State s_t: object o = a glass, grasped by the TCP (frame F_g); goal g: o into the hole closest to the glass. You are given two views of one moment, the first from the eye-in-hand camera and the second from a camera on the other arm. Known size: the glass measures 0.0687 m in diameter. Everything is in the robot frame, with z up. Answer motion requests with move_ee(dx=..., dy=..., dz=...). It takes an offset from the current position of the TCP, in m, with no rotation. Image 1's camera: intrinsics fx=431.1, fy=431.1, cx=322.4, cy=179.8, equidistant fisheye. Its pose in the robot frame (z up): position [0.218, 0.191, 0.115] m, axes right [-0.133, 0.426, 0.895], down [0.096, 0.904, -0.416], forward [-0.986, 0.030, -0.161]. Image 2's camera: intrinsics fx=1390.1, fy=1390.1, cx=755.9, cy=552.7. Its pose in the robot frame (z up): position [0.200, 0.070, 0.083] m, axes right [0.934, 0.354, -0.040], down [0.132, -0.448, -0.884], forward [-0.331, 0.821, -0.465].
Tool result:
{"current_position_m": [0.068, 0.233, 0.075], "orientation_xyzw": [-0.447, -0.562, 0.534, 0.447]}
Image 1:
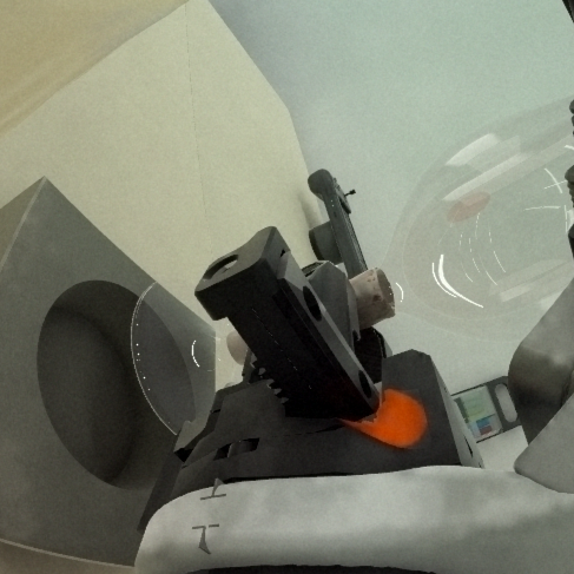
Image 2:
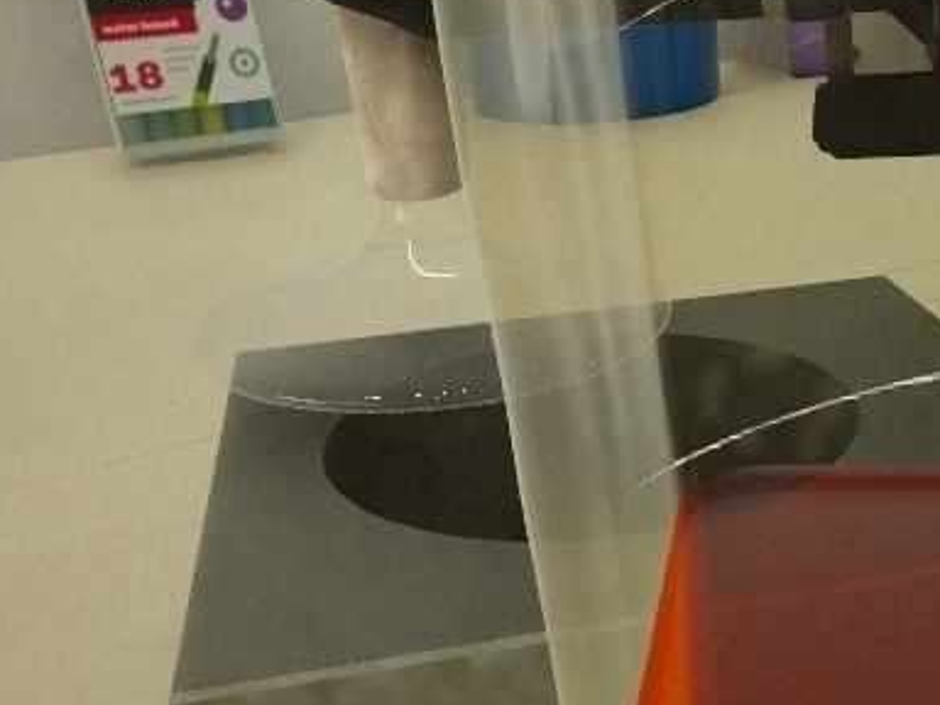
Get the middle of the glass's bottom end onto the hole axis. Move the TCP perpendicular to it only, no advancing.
move_ee(dx=0.030, dy=-0.010, dz=0.000)
